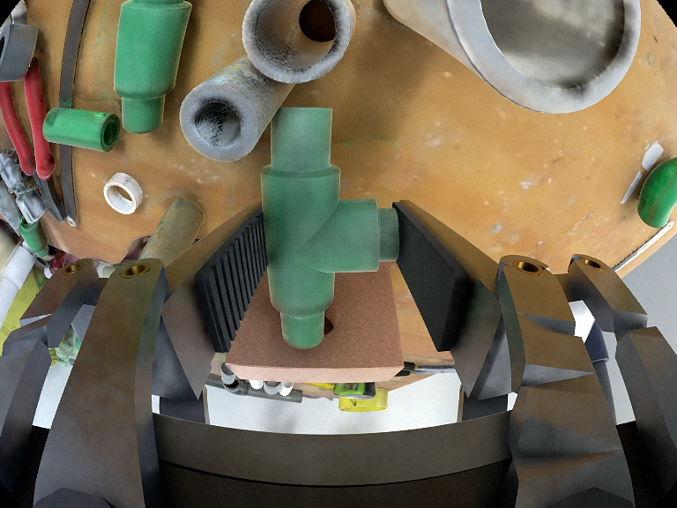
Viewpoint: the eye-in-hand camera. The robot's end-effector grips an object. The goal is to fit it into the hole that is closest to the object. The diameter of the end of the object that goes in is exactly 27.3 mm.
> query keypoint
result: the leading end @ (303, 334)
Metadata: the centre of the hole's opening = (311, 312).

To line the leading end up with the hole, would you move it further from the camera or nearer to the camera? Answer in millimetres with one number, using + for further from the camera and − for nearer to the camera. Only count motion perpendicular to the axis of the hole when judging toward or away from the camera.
+15.0

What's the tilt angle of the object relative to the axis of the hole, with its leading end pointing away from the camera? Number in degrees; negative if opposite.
-21.7

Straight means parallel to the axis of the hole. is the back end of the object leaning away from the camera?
yes

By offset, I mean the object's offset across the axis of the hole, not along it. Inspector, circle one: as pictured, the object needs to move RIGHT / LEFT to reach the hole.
Right

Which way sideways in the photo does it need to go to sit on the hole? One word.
right

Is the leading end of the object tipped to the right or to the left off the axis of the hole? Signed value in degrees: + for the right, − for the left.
+1.0
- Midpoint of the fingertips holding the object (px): (332, 224)
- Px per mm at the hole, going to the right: 1.9
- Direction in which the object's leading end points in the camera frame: [-0.04, 0.86, 0.50]
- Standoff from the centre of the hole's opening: 5.6 mm
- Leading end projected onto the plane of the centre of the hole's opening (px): (303, 338)
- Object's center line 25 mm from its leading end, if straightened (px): (302, 312)
